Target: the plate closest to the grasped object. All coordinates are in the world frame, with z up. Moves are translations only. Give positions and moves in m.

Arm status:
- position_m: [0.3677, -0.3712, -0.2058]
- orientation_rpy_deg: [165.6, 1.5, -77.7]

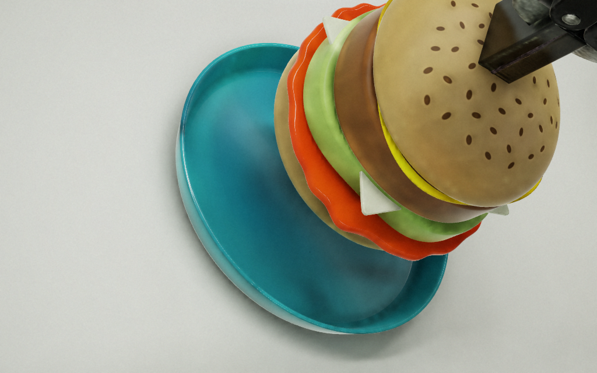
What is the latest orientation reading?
[165.6, 1.5, -77.7]
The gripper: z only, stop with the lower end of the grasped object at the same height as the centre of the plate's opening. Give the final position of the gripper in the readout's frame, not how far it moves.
[0.3677, -0.3712, -0.2203]
